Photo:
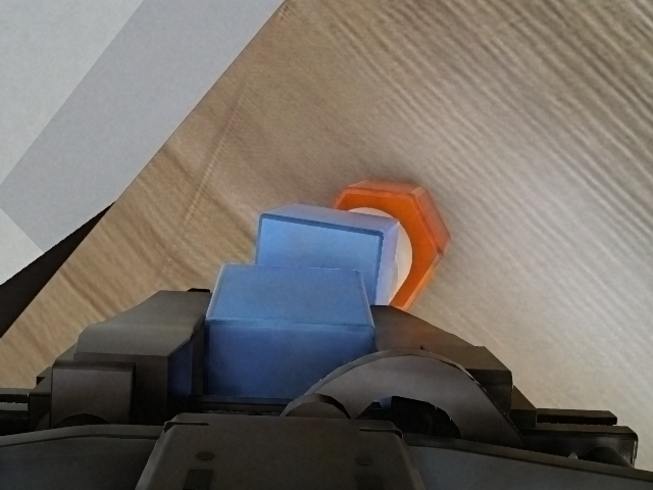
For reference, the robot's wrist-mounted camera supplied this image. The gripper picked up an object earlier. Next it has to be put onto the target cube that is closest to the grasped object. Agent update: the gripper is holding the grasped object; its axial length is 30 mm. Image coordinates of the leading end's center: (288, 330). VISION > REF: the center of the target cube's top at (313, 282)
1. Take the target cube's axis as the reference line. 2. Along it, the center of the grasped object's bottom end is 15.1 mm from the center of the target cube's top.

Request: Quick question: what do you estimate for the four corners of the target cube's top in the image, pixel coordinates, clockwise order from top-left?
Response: (258, 212), (385, 232), (368, 352), (245, 329)

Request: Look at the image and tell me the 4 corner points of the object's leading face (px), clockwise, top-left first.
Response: (220, 261), (361, 268), (351, 394), (217, 389)

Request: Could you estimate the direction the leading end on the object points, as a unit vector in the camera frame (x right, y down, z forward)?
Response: [-0.04, -0.29, 0.96]

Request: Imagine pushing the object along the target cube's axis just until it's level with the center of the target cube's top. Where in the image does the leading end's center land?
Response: (305, 313)

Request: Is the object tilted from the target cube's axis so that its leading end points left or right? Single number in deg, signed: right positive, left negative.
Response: -15

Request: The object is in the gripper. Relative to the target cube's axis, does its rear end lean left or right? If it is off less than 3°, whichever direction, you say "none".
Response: right

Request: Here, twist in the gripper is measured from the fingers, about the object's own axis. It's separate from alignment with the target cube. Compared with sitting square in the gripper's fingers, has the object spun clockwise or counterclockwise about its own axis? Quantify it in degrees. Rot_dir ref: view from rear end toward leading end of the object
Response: 0°

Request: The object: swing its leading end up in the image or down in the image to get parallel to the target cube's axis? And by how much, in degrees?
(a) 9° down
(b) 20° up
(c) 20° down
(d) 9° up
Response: a

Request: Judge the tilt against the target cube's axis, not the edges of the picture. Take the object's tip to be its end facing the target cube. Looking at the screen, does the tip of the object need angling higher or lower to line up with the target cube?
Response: Lower

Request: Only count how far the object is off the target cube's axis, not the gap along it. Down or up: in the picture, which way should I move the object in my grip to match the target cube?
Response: up

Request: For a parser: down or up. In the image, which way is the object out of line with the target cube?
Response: down

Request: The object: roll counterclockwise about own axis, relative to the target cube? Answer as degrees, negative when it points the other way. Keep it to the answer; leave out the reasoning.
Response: 3

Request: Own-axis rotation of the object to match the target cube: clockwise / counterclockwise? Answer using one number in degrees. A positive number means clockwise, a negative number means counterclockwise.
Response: 3

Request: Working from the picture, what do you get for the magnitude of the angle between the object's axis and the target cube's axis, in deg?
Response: 17
